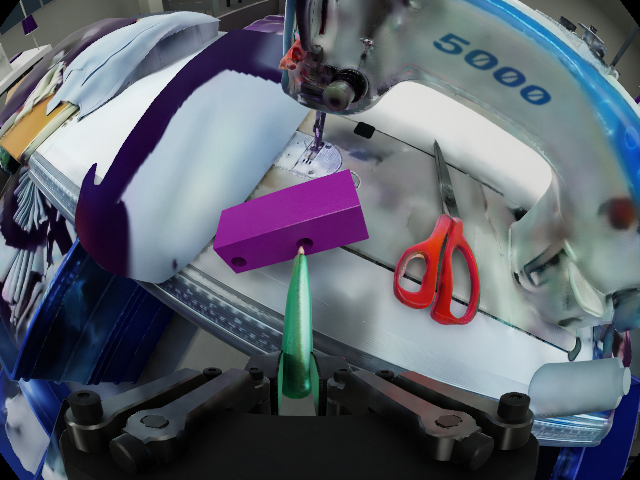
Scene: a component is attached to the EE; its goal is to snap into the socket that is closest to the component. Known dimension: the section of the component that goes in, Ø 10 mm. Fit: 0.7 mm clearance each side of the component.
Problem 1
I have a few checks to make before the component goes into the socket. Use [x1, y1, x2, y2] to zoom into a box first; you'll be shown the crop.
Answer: [260, 210, 360, 310]
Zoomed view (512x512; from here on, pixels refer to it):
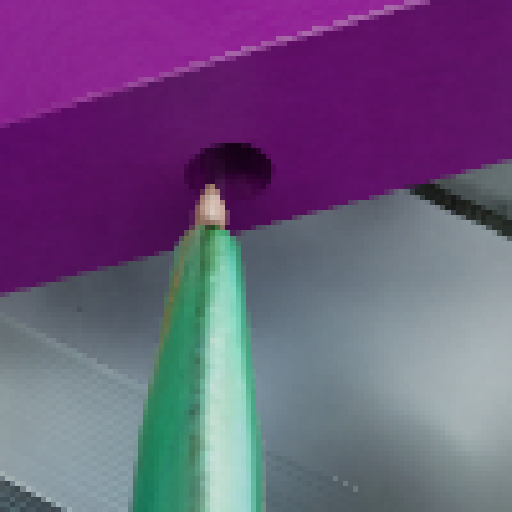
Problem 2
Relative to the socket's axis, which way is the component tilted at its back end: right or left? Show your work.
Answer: Leading end at x=211, y=186
30 mm back along its center line: x=202, y=398
If it were straight, that would be at x=222, y=383
The difference has a component of 21.9 px left
At about 8.57 px/mm, that's 21.9 / 8.57 = 2.6 mm
Its back end leans asin(2.6 / 30) = 5° that way, so its leading end points right
So: left
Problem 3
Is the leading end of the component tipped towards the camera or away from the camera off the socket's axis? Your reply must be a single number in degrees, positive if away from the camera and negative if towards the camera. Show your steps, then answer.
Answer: If it were straight, the component would be seen about 49° from end-on
It's seen about 57° from end-on
Its back end leans 57 - 49 = 8° away from the camera, so its leading end points towards the camera
So: -8
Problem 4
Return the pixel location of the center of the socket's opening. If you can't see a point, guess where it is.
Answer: x=229, y=173
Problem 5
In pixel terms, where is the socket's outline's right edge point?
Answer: x=273, y=170
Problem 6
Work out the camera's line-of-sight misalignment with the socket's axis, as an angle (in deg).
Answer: 49°
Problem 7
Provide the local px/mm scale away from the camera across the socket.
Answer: 5.0
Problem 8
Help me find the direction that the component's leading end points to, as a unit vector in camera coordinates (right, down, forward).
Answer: [0.00, -0.82, 0.57]
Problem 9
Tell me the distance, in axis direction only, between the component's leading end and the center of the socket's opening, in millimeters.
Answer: 2.1 mm
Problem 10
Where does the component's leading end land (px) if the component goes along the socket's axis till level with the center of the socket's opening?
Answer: x=210, y=174
